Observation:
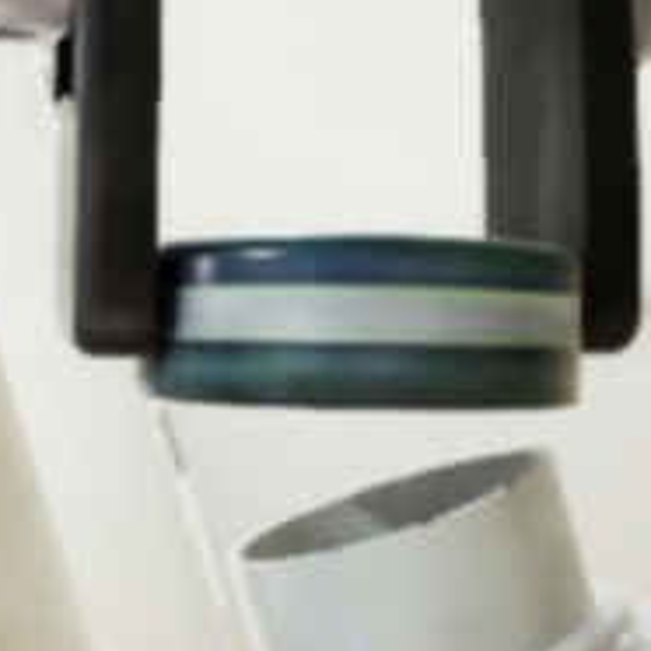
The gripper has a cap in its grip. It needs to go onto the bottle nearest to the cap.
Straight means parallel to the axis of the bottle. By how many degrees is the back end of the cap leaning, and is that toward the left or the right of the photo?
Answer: 19.6°, toward the right.
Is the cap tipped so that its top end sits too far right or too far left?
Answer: right
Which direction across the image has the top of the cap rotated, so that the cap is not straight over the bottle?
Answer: Right
